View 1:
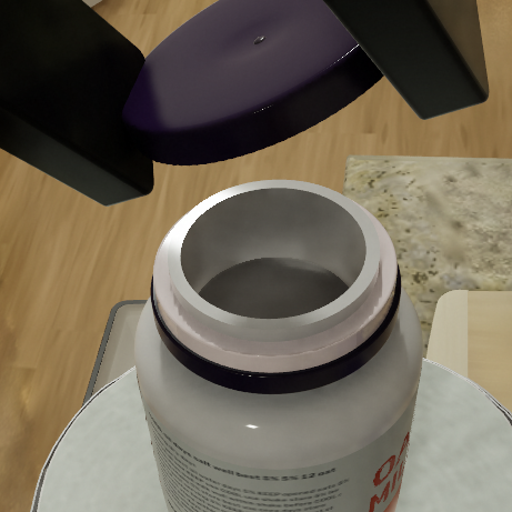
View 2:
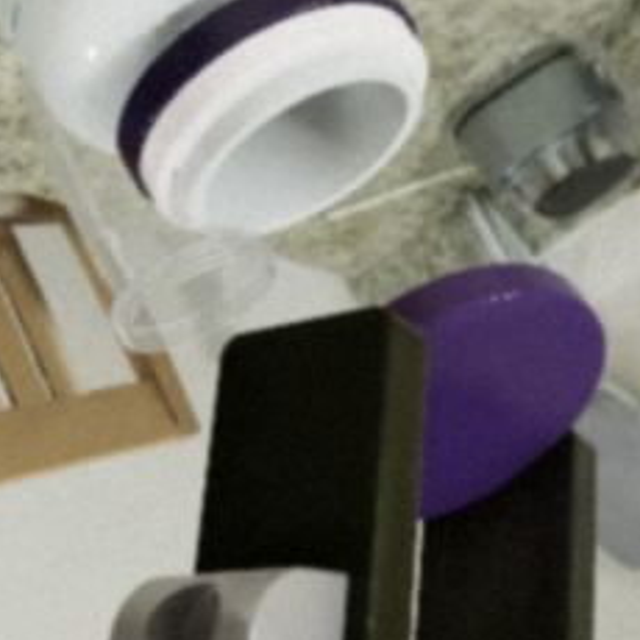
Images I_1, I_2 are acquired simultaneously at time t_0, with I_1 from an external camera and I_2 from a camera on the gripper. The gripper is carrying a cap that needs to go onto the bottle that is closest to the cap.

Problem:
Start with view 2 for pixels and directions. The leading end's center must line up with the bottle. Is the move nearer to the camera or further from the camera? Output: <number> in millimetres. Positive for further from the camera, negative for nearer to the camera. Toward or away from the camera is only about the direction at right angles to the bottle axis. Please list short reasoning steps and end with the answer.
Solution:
View 2: leading end at (444, 388), bottle at (309, 160)
View 1: leading end at (267, 71), bottle at (271, 248)
Let g be the gap along the axis, d the offset away from view 2's camera, and s the offset to the right in view 2
s ≈ -0.1 mm
In view 2 it looks 29.9 mm out along the axis: 0.91 g + 0.41 d = 29.9
In view 1 it looks 0.2 mm across the axis (right is positive): 0.91 d + 0.41 s = 0.2
Solving: g = 32.7 mm, d = 0.3 mm
Answer: -0.3
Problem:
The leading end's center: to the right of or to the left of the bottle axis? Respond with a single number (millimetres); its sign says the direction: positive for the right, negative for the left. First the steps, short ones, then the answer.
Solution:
Leading end at (444, 388), bottle at (309, 160)
Gap along the axis ≈ 32.7 mm
Pushed straight on, it lands at (309, 160)
Its miss has a component of 0.5 px to the left
Scale that way ≈ 8.25 px/mm
Offset = 0.5 / 8.25 = 0.1 mm
Answer: -0.1
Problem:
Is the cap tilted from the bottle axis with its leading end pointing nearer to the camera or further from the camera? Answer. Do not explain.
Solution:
Further
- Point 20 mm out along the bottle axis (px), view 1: (268, 148)
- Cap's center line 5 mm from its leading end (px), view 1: (252, 37)
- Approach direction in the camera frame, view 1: [0.20, 0.60, 0.77]
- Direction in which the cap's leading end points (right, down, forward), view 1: [0.49, 0.69, 0.53]
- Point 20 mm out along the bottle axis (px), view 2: (390, 296)
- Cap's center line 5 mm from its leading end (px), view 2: (463, 419)
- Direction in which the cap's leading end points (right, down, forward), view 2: [-0.43, -0.71, 0.56]
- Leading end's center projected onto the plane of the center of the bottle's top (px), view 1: (272, 249)
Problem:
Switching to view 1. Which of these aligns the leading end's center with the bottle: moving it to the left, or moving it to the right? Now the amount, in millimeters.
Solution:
Left, 0.2 mm
